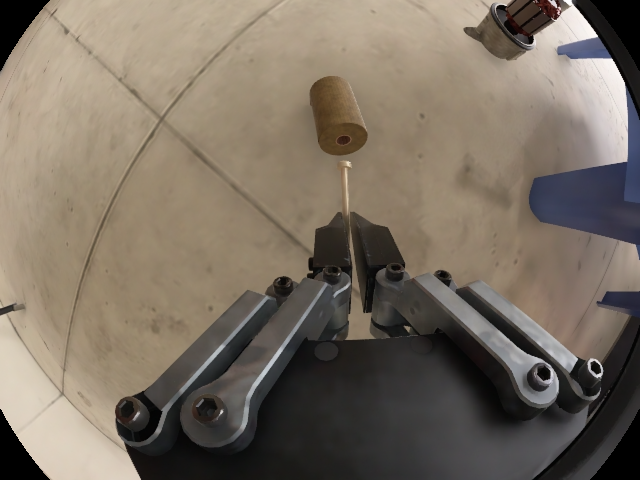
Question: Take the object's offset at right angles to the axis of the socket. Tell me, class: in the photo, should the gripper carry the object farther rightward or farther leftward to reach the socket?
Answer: It should carry it farther rightward.
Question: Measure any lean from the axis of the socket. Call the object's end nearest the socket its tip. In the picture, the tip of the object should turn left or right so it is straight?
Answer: left
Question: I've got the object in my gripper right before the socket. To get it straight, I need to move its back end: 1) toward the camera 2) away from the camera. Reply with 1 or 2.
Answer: 1
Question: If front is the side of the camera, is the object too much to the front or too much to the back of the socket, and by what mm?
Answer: Too much to the front, 8.0 mm.
